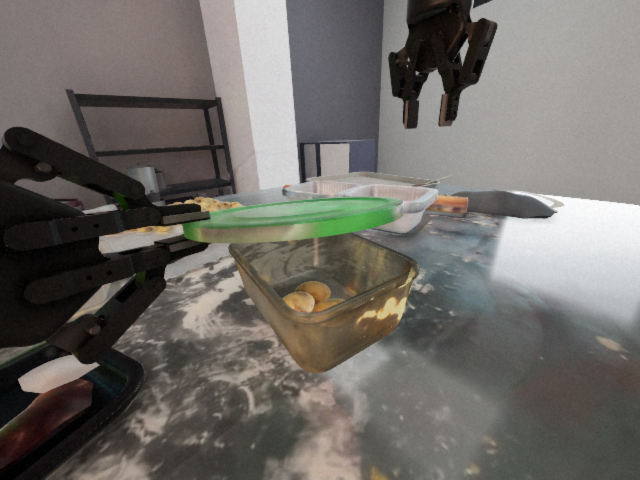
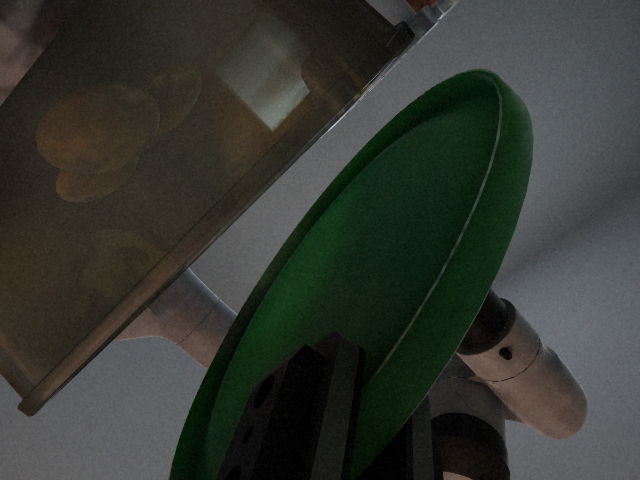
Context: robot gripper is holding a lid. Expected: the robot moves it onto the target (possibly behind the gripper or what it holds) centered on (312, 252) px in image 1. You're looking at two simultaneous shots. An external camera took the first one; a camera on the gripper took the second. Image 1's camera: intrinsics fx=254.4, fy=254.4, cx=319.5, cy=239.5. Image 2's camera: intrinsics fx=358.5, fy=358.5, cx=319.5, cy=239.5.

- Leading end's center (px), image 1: [297, 218]
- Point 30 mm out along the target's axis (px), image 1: [311, 224]
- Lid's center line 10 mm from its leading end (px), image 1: [296, 207]
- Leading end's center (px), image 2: [307, 263]
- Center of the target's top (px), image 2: [238, 216]
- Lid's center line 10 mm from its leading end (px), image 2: [325, 276]
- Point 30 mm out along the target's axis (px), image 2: [284, 262]
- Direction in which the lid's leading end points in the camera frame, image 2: [-0.79, -0.57, -0.21]
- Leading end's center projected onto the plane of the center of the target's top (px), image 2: [248, 205]
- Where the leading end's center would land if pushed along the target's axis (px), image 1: [299, 251]
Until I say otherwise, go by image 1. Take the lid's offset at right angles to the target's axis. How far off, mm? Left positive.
13.1 mm
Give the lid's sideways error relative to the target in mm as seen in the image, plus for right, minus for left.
-13.1 mm
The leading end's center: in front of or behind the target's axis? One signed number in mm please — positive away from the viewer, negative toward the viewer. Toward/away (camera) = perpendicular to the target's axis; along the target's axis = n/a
3.7
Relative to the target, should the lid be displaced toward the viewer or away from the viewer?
Toward the viewer
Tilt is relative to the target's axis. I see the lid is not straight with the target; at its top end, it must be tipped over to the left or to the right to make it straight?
It must be tipped to the right.
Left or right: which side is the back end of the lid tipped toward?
Left
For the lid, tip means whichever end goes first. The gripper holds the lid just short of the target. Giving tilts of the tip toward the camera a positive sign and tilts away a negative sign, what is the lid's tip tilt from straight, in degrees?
+9.3°
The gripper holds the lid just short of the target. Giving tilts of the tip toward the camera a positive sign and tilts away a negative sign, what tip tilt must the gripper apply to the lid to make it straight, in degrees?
-9.3°
